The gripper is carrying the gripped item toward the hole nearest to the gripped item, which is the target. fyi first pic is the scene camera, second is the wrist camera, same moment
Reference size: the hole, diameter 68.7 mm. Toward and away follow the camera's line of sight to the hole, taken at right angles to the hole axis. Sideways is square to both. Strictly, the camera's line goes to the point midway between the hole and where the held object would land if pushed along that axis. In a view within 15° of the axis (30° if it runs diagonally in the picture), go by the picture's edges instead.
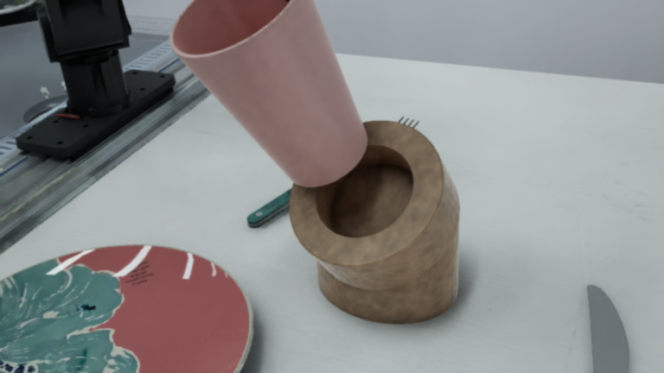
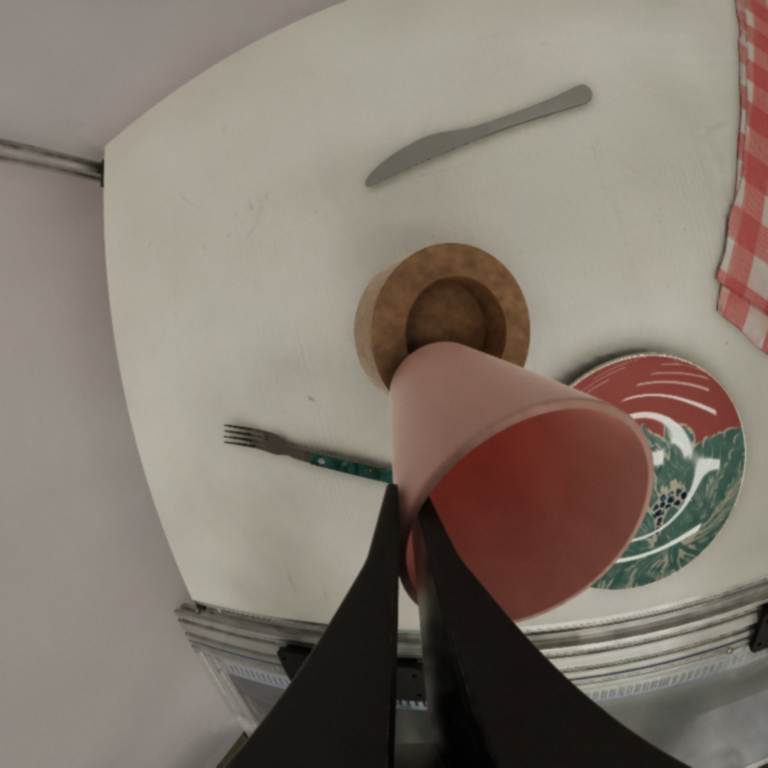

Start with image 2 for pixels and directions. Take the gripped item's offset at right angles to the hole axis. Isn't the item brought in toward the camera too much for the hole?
Yes

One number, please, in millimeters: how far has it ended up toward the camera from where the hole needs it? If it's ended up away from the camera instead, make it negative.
+6.4 mm

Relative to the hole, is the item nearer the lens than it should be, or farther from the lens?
Nearer

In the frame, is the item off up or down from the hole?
down

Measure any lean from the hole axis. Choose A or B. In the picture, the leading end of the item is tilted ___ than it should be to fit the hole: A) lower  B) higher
B

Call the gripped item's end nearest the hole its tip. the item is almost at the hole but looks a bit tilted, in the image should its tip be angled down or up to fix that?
its tip should be angled down.

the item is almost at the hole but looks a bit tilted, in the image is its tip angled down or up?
its tip is angled up.

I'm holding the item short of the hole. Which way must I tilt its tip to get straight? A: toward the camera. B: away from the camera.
A

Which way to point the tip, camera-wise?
Toward the camera.
